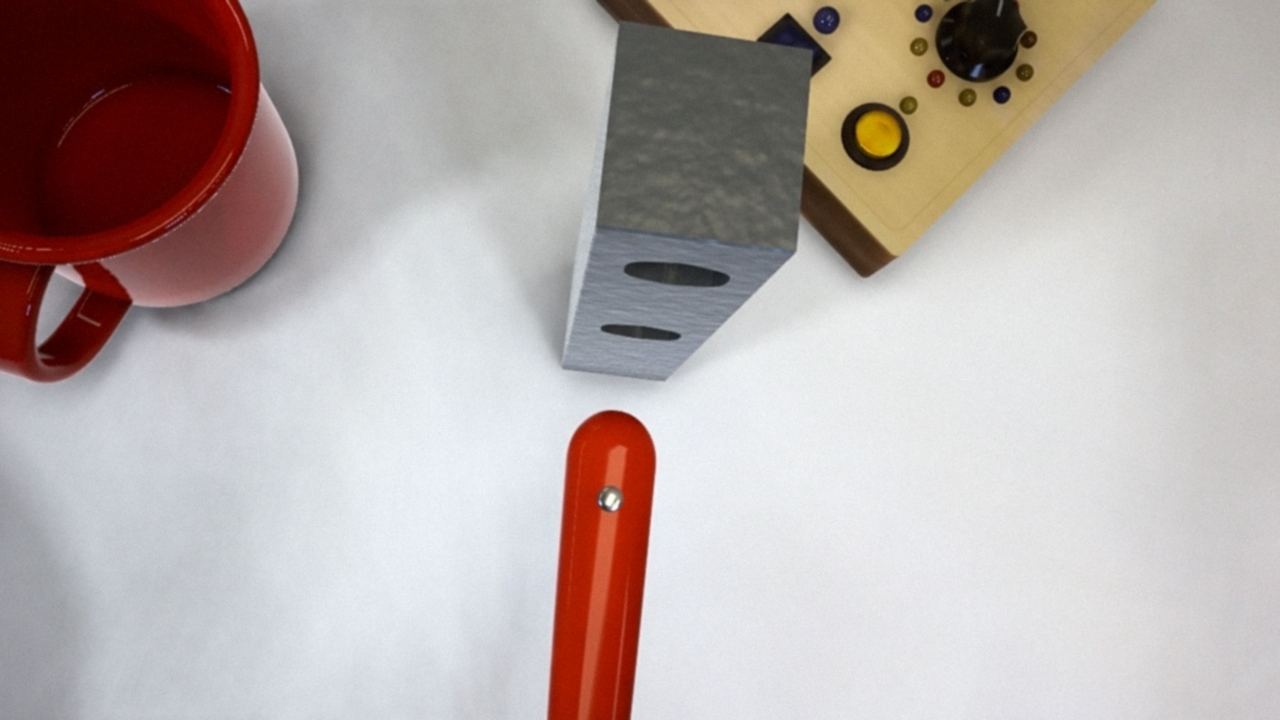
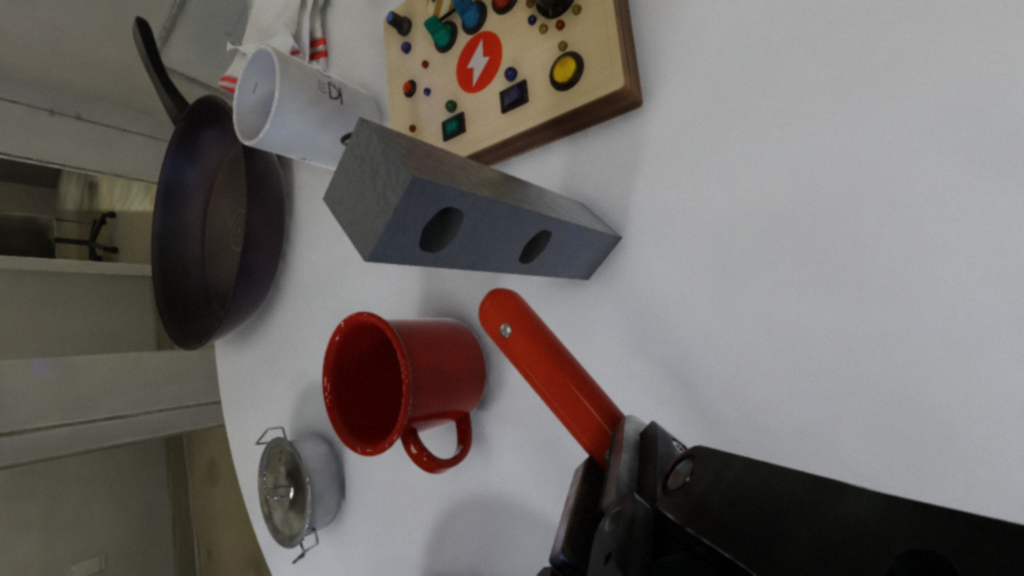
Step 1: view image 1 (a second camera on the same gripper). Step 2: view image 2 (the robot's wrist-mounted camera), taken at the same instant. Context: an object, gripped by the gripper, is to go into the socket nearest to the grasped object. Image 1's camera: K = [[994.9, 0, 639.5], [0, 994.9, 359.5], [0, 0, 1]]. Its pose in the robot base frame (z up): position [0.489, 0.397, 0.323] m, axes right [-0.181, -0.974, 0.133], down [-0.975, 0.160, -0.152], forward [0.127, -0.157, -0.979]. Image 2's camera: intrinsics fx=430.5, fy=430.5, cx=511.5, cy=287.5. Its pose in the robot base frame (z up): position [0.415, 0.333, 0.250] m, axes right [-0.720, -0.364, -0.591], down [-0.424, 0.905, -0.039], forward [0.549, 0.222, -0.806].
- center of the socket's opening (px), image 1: [676, 274]
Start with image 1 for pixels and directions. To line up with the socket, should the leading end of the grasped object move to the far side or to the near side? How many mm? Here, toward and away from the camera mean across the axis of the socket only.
8.9 mm to the near side
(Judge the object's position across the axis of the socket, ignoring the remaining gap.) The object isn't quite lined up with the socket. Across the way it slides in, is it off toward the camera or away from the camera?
away
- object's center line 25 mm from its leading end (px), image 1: [603, 539]
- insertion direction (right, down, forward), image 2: [-0.59, -0.66, 0.46]
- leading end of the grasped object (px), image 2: [487, 295]
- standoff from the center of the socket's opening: 26.2 mm
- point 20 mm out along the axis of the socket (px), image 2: [471, 265]
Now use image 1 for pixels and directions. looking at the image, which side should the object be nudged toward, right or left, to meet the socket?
right
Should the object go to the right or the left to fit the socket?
It should go to the right.
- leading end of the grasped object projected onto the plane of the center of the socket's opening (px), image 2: [449, 250]
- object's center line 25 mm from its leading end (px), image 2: [530, 345]
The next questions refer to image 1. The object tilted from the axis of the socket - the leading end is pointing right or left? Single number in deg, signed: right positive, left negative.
-1
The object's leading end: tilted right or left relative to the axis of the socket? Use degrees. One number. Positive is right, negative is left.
-1
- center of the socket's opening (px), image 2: [441, 230]
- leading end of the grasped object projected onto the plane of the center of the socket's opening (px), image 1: [629, 281]
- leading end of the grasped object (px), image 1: [615, 410]
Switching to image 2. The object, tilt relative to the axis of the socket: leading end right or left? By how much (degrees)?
1 degree left
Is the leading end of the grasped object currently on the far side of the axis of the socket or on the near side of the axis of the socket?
far side
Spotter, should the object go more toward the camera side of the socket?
Yes
